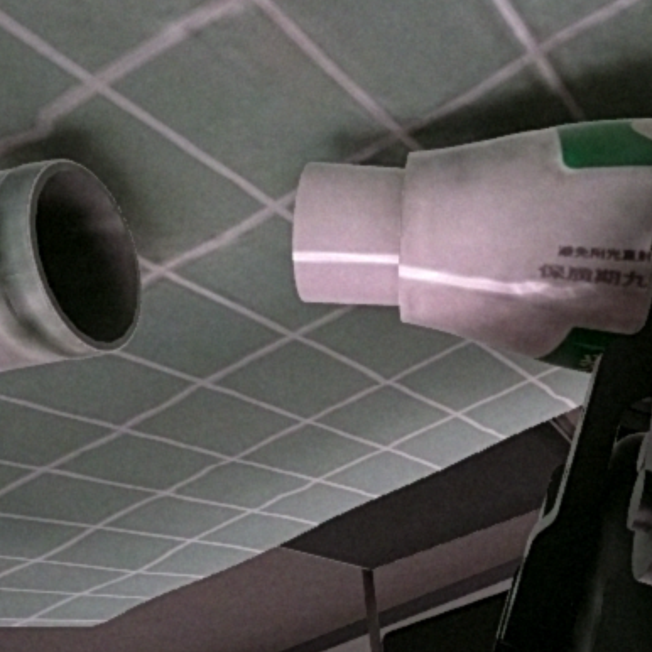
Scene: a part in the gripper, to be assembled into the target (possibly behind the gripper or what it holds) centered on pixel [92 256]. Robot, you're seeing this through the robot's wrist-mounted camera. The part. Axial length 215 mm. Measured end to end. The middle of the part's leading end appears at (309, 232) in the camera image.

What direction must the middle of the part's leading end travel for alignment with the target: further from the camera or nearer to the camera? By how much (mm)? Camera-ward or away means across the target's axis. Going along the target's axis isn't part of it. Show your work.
Leading end at (309, 232), target at (92, 256)
Gap along the axis ≈ 38.2 mm
Pushed straight in, it lands at (119, 266)
Its miss has a component of 23.5 px further from the camera
Scale that way ≈ 2.5 px/mm
Offset = 23.5 / 2.5 = 9.4 mm
Answer: nearer, 9.4 mm
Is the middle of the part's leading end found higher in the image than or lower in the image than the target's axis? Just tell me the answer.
lower
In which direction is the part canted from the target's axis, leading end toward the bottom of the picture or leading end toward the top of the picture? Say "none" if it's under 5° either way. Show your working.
Leading end at (309, 232)
50 mm back along its center line: (539, 244)
If it were straight, that would be at (535, 191)
The difference has a component of 52.4 px toward the bottom of the picture
At about 4.41 px/mm, that's 52.4 / 4.41 = 11.9 mm
Its tail end leans asin(11.9 / 50) = 14° that way, so its leading end points toward the top of the picture
Answer: up
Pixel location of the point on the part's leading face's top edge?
(311, 161)
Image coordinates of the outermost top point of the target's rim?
(69, 169)
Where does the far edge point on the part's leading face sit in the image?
(322, 229)
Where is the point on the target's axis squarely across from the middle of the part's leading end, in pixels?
(297, 221)
